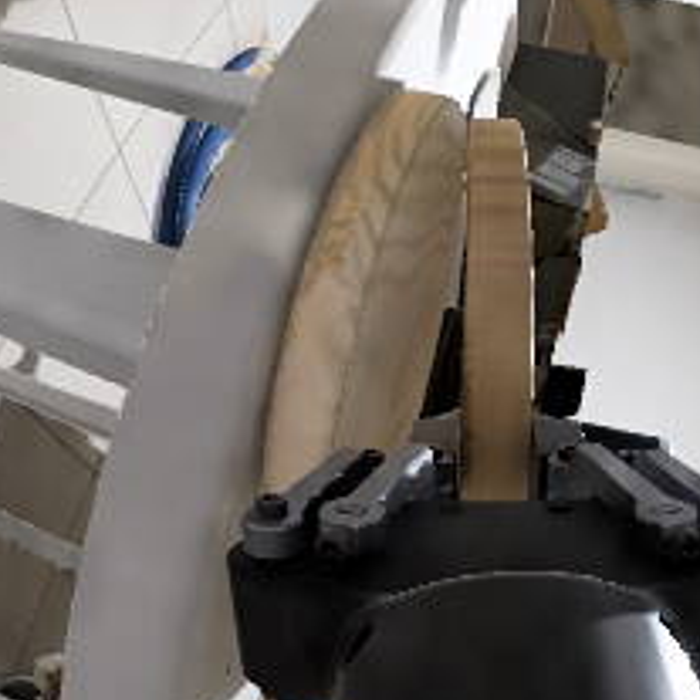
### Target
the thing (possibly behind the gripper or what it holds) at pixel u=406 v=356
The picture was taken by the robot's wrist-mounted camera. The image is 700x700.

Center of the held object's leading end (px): (464, 373)
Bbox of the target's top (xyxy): [320, 100, 467, 607]
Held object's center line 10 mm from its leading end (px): (488, 373)
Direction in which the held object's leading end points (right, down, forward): [-1.00, -0.02, 0.01]
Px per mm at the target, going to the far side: 0.4
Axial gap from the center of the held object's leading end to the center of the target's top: 2.28 cm
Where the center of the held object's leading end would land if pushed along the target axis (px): (409, 360)
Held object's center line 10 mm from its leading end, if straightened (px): (488, 378)
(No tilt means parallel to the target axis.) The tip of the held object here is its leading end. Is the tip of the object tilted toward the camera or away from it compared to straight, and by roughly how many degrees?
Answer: Toward the camera, 3°
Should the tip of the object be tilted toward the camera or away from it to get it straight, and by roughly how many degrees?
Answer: Away from the camera, 3°
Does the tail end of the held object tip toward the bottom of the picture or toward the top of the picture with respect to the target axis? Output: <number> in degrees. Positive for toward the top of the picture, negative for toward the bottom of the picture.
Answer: 12
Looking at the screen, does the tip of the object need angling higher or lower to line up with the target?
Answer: Higher
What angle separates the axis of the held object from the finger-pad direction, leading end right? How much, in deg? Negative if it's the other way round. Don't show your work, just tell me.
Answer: -90
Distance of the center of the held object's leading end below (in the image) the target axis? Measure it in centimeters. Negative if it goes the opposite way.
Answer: 0.14
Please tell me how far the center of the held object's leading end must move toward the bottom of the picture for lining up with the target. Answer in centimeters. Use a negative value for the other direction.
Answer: -0.14
